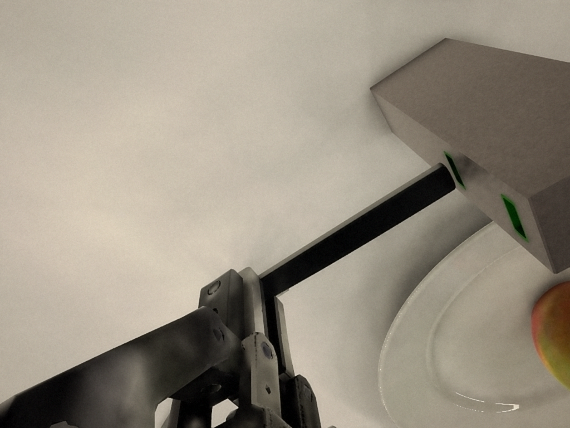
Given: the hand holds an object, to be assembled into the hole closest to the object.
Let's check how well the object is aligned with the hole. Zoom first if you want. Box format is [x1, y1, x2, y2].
[370, 140, 550, 320]
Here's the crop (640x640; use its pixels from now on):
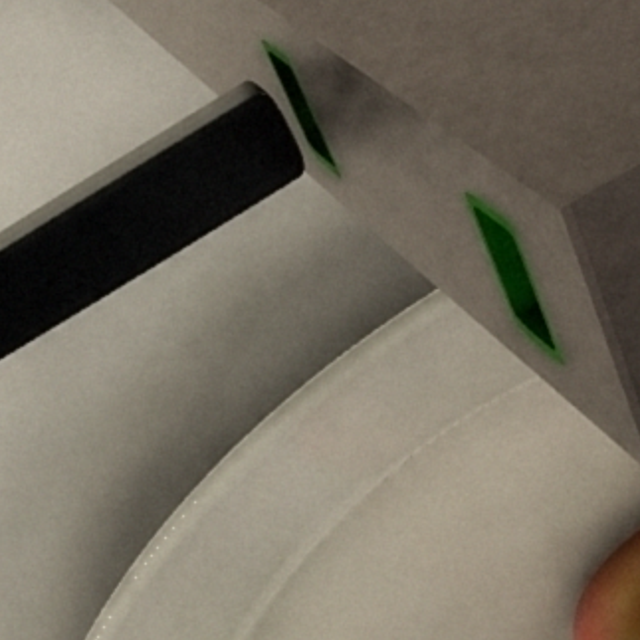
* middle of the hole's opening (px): [301, 108]
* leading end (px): [283, 123]
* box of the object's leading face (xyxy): [254, 72, 312, 172]
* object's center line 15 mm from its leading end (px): [142, 206]
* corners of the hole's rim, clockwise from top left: [265, 48], [290, 67], [336, 168], [310, 147]
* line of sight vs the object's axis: 80 deg
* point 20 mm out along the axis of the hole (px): [116, 217]
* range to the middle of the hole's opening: 14.7 cm
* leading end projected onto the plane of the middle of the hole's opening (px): [306, 109]
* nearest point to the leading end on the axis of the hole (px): [278, 122]
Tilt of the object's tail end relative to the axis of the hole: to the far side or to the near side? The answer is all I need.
far side
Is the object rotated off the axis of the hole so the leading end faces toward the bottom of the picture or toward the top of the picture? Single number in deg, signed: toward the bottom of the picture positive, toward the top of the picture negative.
0
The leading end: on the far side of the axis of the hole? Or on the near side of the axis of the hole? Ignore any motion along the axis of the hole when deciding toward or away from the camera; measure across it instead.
near side
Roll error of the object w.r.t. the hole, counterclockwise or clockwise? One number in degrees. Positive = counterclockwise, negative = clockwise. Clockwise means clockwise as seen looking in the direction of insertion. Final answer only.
+1
